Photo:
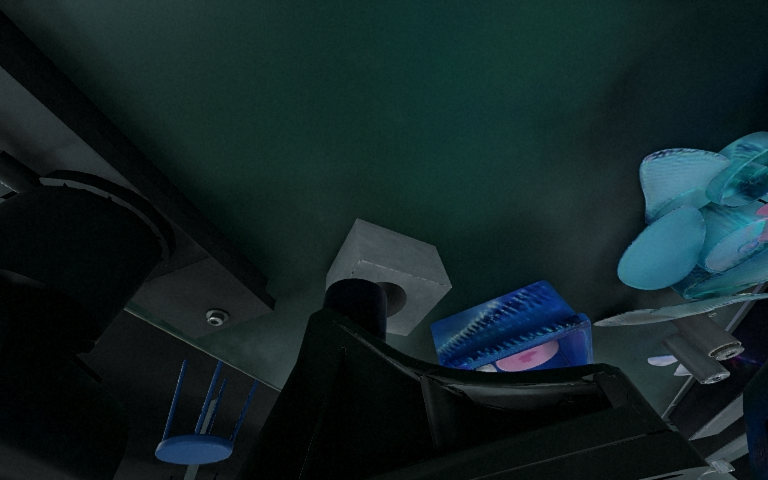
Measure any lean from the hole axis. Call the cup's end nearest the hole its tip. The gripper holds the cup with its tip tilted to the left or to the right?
The tip is tilted to the right.

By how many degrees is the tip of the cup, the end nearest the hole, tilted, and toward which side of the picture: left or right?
8.9° to the right

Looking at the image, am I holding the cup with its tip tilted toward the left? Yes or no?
No

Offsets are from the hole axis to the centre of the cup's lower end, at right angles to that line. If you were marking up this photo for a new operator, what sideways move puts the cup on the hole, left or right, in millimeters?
Right, 14 mm

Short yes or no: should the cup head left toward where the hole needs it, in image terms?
No

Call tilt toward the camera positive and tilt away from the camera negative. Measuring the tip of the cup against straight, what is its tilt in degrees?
+4.5°

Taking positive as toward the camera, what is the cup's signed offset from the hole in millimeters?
+23 mm

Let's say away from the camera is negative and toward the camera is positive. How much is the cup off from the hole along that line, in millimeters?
+23 mm

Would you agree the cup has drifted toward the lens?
Yes
